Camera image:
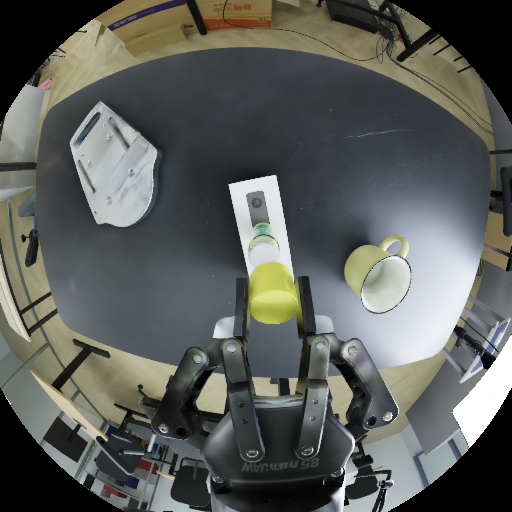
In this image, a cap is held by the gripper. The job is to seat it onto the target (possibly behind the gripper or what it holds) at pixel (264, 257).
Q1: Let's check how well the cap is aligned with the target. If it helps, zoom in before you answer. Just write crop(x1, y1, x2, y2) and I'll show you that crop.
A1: crop(210, 240, 320, 350)
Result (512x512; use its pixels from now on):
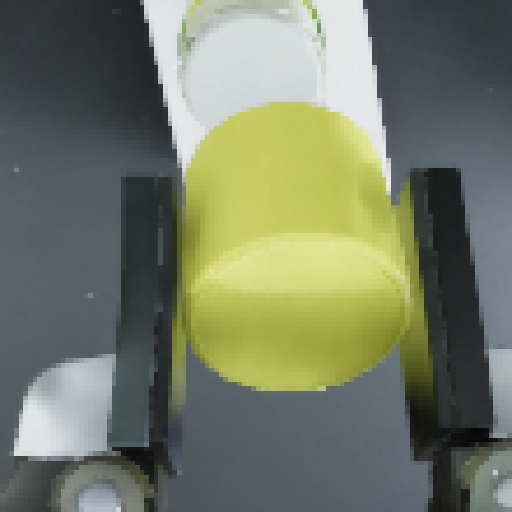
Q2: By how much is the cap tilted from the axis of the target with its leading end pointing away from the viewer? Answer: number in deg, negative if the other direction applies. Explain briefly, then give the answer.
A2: Leading end at x=284, y=183
20 mm back along its center line: x=293, y=274
If it were straight, that would be at x=290, y=244
The difference has a component of 32.3 px away from the viewer
At about 6.5 px/mm, that's 32.3 / 6.5 = 5.0 mm
Its back end leans asin(5.0 / 20) = 14° that way, so its leading end points toward the viewer
Answer: -14
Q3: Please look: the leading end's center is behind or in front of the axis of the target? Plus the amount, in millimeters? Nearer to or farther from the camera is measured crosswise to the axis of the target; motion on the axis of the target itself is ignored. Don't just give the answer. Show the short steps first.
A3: Leading end at x=284, y=183, target at x=252, y=82
Gap along the axis ≈ 26.9 mm
Pushed straight on, it lands at x=277, y=123
Its miss has a component of 42.5 px away from the viewer
Scale that way ≈ 5.3 px/mm
Offset = 42.5 / 5.3 = 8.0 mm
Answer: behind, 8.0 mm
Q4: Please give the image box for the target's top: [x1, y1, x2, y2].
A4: [182, 13, 322, 148]
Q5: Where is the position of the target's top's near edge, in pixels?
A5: x=246, y=14
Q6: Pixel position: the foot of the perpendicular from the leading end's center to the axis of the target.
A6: x=254, y=137
